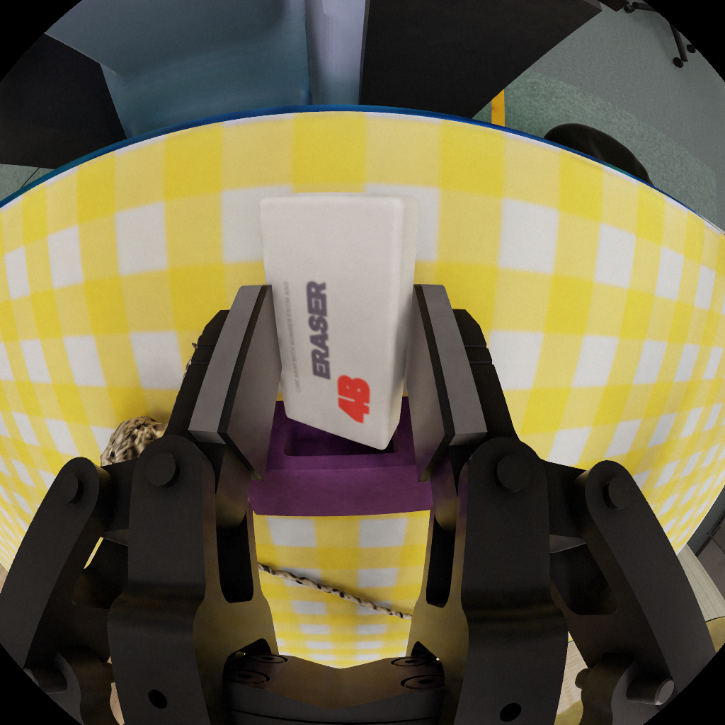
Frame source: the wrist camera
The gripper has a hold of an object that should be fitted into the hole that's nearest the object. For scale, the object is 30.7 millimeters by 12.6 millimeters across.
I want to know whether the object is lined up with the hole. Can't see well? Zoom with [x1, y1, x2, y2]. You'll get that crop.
[160, 100, 550, 490]
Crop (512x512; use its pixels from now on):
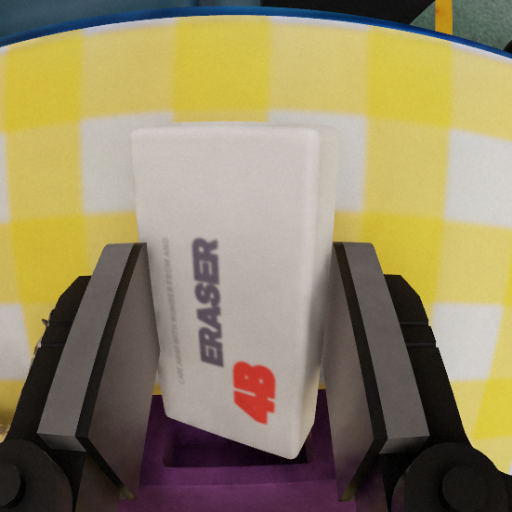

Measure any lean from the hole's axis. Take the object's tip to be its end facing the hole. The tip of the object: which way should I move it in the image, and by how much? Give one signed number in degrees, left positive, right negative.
-1.9°

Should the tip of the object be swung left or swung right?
It should be swung right.

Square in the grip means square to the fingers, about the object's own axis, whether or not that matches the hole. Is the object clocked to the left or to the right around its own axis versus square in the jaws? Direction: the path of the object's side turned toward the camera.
left

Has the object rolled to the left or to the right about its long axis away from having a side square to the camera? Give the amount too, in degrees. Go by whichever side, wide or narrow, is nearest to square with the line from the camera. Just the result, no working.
28.2° left

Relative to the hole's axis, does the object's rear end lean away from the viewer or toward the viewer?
away

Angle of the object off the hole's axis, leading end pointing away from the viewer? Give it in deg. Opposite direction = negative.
-9.1

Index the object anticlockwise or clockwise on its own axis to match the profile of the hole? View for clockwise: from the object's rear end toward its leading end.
anticlockwise

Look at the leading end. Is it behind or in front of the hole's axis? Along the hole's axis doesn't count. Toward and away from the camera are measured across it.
behind

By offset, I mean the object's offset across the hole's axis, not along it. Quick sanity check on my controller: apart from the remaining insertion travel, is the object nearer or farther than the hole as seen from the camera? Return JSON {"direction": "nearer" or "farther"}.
{"direction": "farther"}

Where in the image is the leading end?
(238,421)

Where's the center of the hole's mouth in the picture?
(237,438)

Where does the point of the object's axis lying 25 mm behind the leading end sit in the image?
(234,320)

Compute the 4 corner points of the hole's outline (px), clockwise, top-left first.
(168,414), (308,410), (315,462), (161,467)

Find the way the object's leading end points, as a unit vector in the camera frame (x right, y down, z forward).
[-0.01, 0.83, 0.55]

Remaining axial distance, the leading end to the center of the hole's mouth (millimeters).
3.0 mm

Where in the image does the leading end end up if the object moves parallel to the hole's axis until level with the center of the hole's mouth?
(239,429)
